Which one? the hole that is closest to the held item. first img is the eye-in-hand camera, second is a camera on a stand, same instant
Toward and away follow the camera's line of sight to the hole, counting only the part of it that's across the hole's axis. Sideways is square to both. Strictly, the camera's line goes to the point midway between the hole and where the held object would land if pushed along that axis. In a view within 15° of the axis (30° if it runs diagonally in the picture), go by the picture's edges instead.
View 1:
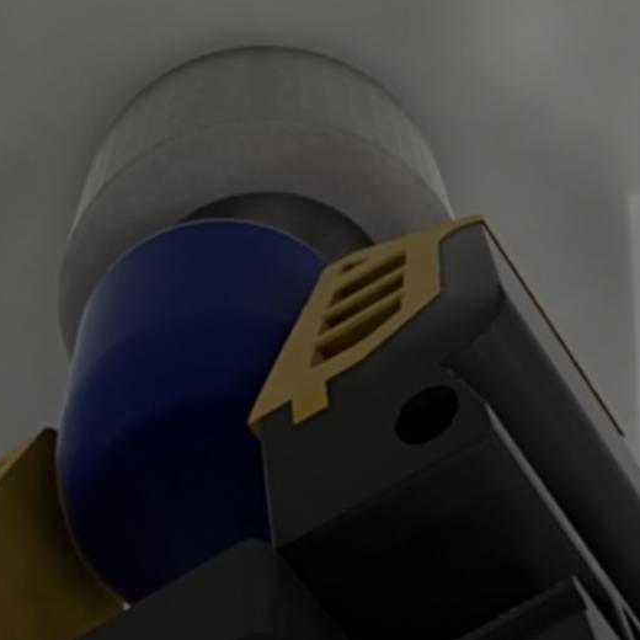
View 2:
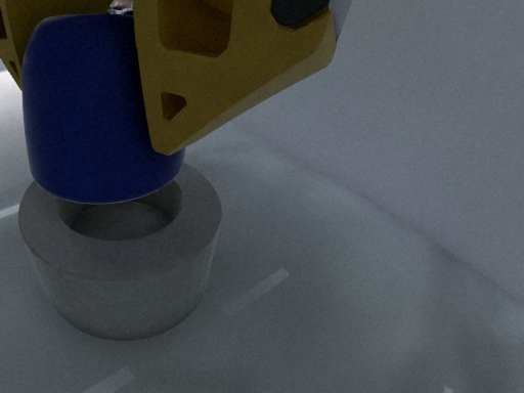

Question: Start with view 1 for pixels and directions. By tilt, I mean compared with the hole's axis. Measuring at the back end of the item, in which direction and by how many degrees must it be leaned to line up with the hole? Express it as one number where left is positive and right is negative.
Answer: +2°
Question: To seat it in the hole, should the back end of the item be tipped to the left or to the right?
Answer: left
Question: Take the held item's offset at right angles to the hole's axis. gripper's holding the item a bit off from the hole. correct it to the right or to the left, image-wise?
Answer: to the right
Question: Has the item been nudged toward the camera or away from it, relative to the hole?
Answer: Toward it
